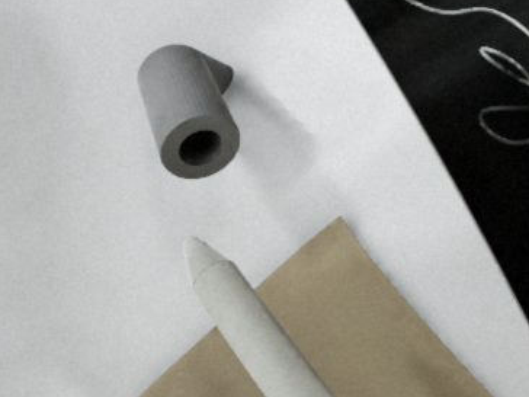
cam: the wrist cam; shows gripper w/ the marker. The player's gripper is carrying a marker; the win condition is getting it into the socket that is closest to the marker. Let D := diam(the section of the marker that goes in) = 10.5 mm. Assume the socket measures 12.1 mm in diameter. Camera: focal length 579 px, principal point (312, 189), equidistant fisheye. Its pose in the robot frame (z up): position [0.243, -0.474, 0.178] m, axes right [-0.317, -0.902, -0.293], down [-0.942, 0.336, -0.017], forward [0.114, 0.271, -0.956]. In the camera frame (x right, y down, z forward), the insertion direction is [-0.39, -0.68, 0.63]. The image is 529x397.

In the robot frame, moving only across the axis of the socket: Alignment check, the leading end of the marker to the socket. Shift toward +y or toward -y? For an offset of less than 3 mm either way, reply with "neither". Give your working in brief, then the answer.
Move to the right ≈ 10.5 mm, along [0.06, -0.89, -0.44]
Move away from the viewer ≈ 6.3 mm, along [-0.55, 0.34, -0.76]
y: 10.5 × -0.89 + 6.3 × 0.34 = -7.2 mm
So: -y
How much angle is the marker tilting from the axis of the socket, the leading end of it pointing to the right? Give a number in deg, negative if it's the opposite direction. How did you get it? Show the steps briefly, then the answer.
Leading end at (188, 240)
30 mm back along its center line: (264, 347)
If it were straight, that would be at (230, 356)
The difference has a component of 33.9 px to the right
At about 5.2 px/mm, that's 33.9 / 5.2 = 6.5 mm
Its rear end leans asin(6.5 / 30) = 13° that way, so its leading end points to the left
So: -13
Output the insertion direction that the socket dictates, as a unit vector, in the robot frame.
[0.83, 0.29, -0.47]
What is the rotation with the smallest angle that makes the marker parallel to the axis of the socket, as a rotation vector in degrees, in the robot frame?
[-7, 10, -7]
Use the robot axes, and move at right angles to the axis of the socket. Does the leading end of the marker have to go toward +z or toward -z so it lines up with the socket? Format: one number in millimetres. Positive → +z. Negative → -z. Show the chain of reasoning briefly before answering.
Move to the right ≈ 10.5 mm, along [0.06, -0.89, -0.44]
Move away from the viewer ≈ 6.3 mm, along [-0.55, 0.34, -0.76]
z: 10.5 × -0.44 + 6.3 × -0.76 = -9.4 mm
So: -9.4
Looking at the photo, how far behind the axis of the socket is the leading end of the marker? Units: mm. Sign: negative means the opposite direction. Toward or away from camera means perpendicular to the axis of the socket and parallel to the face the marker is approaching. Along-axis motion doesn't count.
-6.3
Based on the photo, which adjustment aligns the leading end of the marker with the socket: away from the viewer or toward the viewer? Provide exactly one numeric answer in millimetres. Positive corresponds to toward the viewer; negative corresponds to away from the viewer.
-6.3
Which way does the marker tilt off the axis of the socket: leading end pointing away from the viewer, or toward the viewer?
Toward
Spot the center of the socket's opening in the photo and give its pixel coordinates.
(201, 148)
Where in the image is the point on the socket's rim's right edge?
(222, 140)
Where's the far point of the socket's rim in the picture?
(206, 163)
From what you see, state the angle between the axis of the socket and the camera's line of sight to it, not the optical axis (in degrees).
43 degrees
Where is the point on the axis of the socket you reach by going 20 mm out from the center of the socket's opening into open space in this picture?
(222, 200)
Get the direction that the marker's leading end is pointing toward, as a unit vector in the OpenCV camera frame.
[-0.58, -0.65, 0.48]
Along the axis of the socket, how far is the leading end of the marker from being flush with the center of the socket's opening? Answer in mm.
33.0 mm
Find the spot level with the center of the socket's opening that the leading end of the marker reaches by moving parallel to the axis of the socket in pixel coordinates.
(157, 145)
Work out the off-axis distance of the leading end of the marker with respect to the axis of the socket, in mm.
12.2 mm
